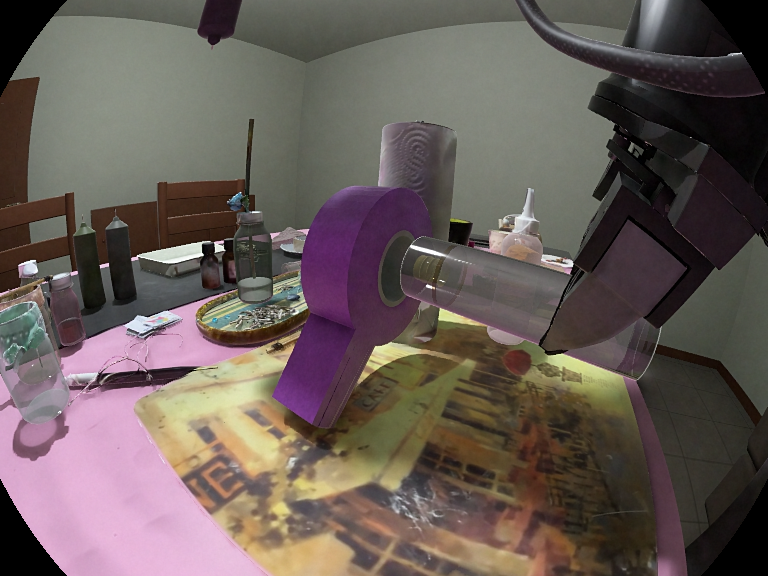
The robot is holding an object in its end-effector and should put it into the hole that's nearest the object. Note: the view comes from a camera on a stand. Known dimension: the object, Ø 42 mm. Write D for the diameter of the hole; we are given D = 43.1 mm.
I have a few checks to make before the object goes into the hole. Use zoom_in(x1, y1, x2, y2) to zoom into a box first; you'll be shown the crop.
zoom_in(330, 100, 640, 410)
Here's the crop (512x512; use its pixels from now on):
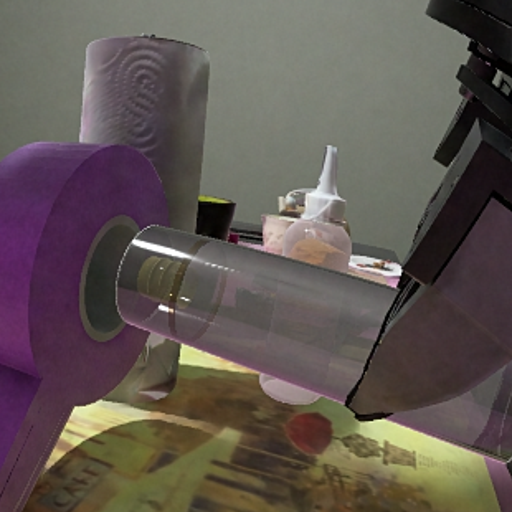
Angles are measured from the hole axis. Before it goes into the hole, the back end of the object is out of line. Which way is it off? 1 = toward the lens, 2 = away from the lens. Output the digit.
1
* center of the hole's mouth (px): (115, 279)
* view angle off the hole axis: 62°
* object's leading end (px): (147, 275)
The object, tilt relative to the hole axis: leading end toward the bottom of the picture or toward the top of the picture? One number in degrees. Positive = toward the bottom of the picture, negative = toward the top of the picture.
-4
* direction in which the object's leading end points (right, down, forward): [-0.75, -0.28, 0.59]
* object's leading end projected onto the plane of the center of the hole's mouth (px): (133, 272)
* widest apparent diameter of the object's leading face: 102 px
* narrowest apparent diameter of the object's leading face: 54 px
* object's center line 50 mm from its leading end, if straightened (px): (266, 301)
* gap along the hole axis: 6 mm
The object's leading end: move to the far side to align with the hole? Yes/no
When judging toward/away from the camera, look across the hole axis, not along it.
no
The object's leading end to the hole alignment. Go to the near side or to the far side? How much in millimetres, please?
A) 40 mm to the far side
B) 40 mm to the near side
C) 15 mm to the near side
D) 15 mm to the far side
C
